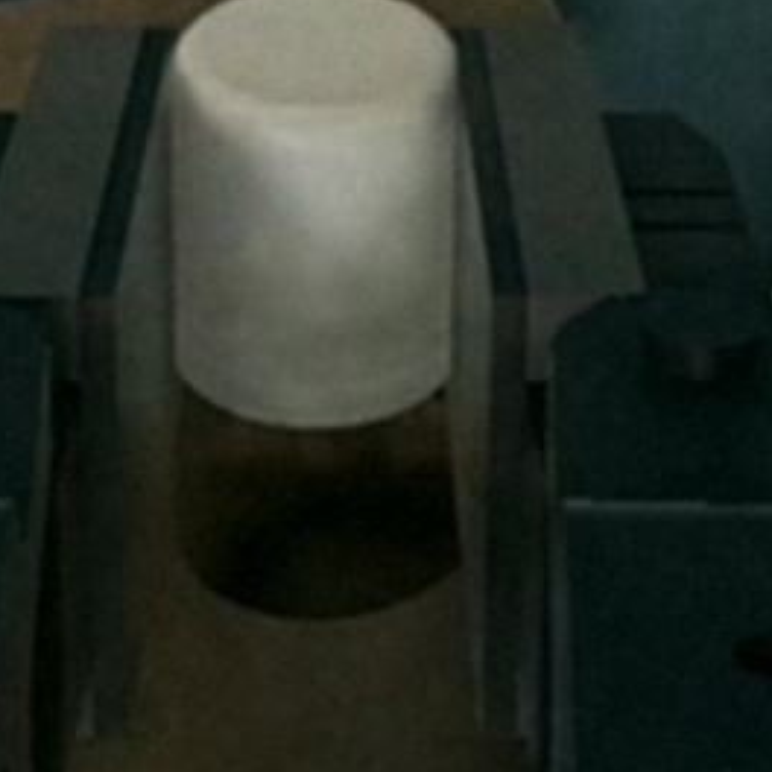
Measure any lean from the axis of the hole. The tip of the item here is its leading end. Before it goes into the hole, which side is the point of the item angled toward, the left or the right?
It's angled toward the left.
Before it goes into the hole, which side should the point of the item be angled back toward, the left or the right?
It should be angled back toward the right.
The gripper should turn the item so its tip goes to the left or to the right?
So the tip goes to the right.
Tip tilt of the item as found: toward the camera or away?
As found, the tip is tilted 5° toward the camera.
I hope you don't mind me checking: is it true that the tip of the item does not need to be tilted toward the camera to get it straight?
Yes
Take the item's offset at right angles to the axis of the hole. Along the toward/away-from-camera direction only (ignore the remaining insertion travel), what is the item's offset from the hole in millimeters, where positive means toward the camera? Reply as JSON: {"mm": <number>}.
{"mm": -6.5}
